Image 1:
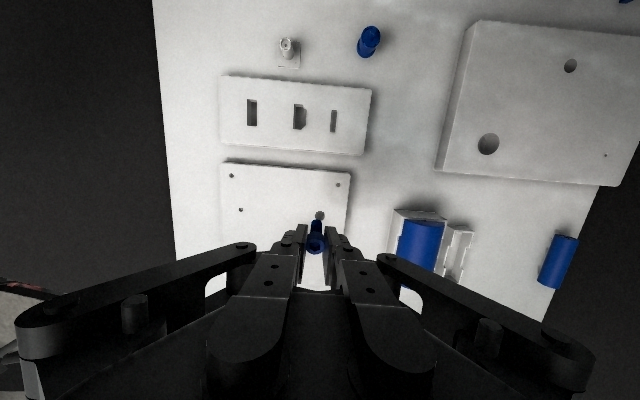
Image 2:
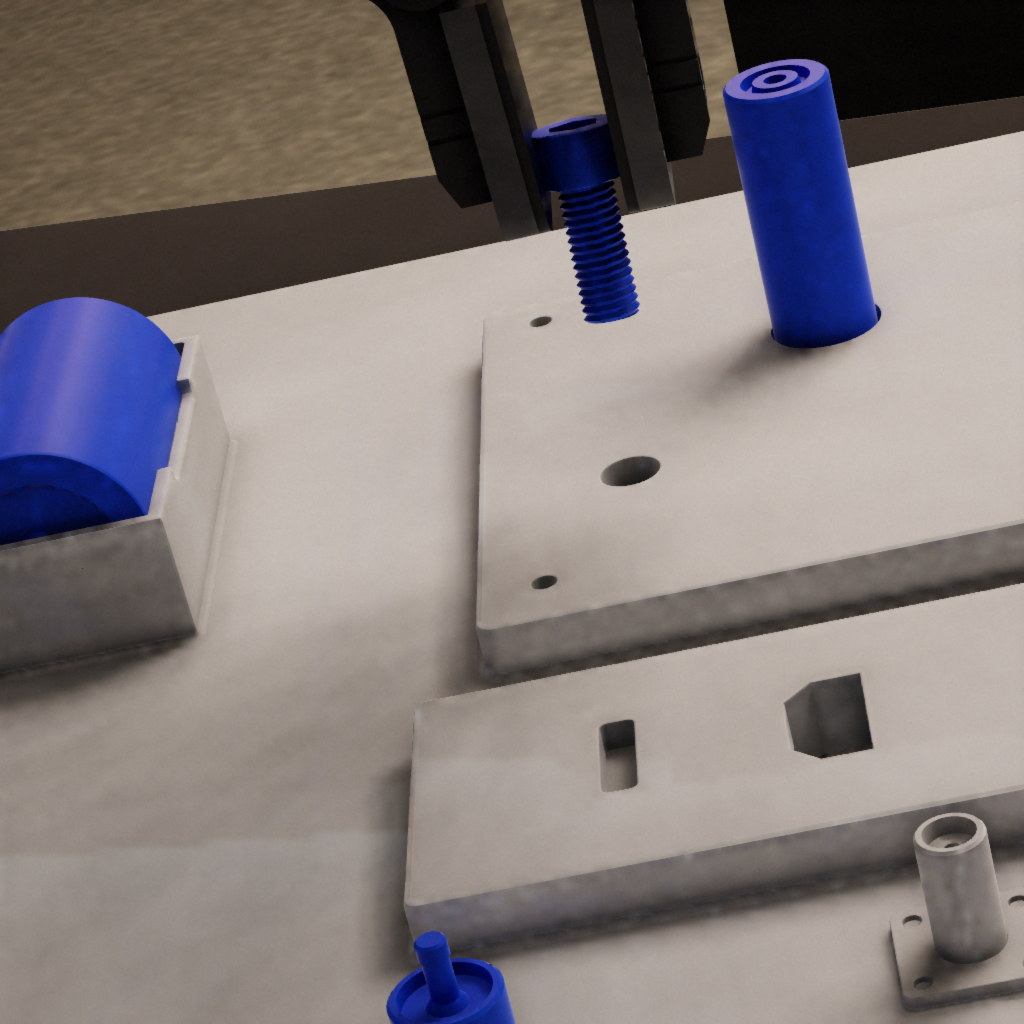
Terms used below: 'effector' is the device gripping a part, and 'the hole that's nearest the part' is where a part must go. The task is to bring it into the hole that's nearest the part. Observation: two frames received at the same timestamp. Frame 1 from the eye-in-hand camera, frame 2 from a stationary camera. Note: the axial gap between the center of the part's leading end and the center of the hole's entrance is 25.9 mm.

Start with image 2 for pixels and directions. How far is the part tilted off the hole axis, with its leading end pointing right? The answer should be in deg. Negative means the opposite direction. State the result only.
-1.3
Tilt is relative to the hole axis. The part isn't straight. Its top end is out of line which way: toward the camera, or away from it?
away
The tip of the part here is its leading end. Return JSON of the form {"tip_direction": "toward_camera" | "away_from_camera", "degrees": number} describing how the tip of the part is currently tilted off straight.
{"tip_direction": "toward_camera", "degrees": 10.8}
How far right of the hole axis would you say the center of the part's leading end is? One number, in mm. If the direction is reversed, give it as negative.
2.7
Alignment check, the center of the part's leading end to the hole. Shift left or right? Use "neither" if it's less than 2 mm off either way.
Left
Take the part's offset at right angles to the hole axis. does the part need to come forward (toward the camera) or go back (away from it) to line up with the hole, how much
back, 2.7 mm
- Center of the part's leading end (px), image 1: [316, 223]
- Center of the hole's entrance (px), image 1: [320, 216]
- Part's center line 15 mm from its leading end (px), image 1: [315, 234]
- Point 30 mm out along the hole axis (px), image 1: [320, 228]
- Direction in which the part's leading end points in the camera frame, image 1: [0.02, -0.42, 0.91]
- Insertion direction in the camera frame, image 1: [-0.01, -0.24, 0.97]
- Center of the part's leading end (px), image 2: [612, 315]
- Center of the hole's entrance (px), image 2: [629, 470]
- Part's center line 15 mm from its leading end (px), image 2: [591, 214]
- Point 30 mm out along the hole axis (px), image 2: [586, 287]
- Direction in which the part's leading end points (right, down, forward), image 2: [0.21, 0.94, 0.27]
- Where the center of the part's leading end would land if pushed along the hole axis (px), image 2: [650, 474]
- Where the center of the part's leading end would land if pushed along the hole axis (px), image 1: [316, 213]
